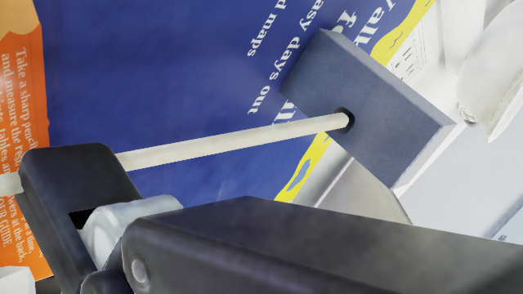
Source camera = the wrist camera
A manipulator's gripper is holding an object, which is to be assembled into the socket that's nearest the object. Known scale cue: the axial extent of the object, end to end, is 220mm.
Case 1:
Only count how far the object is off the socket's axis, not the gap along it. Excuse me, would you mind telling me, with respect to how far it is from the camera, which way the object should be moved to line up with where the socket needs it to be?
Farther from the camera
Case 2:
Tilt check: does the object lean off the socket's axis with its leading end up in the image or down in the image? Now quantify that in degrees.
3.4 degrees up
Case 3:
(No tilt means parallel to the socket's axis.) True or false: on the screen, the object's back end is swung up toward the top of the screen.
False
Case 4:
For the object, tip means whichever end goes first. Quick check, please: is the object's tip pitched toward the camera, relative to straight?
Yes
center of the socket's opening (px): [342, 120]
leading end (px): [343, 119]
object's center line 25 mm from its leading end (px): [303, 127]
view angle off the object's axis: 34.7 degrees
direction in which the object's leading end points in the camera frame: [0.67, -0.14, 0.73]
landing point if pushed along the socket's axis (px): [351, 119]
